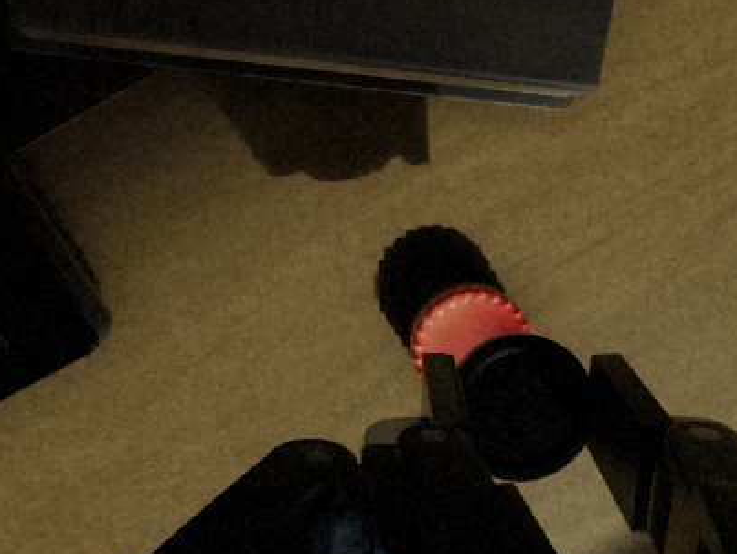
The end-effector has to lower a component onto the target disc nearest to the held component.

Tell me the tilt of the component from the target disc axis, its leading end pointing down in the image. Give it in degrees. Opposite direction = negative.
13

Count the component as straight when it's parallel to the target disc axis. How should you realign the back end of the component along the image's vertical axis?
Tilt it down

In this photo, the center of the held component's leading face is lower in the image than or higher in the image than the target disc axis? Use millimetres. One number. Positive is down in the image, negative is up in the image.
2.4

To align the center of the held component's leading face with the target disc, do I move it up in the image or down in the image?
Up

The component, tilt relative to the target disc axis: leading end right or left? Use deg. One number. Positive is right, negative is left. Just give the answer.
3

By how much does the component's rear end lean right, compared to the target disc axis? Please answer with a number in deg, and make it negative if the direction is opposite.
-3
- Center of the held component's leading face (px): (516, 404)
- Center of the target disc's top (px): (473, 349)
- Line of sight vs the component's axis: 13°
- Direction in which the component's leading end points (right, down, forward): [-0.04, -0.06, 1.00]
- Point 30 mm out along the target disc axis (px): (497, 388)
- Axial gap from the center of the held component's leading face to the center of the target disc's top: 34.2 mm
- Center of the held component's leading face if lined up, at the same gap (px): (501, 394)
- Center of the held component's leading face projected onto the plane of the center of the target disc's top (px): (485, 357)
